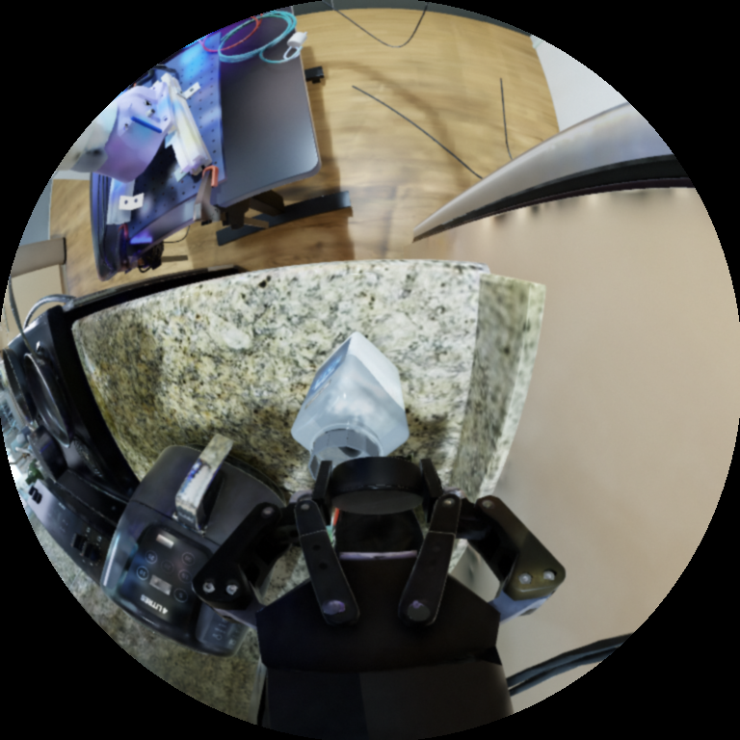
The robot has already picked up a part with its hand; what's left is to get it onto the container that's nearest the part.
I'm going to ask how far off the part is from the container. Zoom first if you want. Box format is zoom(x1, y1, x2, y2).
zoom(280, 300, 550, 570)
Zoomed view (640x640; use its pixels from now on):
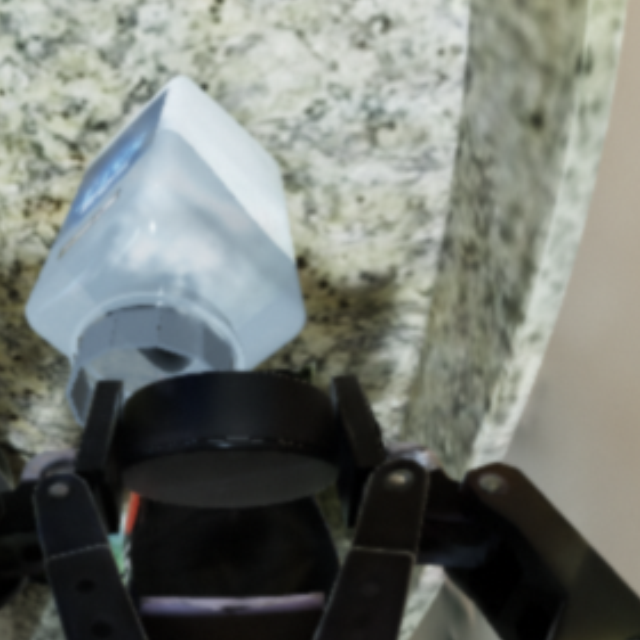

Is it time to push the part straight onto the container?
No. Swing the part's rear end 2° left and 19° closer to the camera, pivoting on its leading end. Shift the part 21 mm left and 12 mm farther from the camera. Then guide it straight on.

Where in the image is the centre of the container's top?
(150, 405)

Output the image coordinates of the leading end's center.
(228, 415)

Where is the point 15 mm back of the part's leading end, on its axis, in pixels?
(229, 468)

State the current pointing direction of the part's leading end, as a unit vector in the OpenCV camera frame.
[0.00, -0.70, 0.72]

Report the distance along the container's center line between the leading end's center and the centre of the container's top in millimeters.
12 mm

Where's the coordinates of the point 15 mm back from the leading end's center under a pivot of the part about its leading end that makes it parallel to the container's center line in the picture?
(228, 459)

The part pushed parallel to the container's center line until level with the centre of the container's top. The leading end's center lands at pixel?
(228, 383)
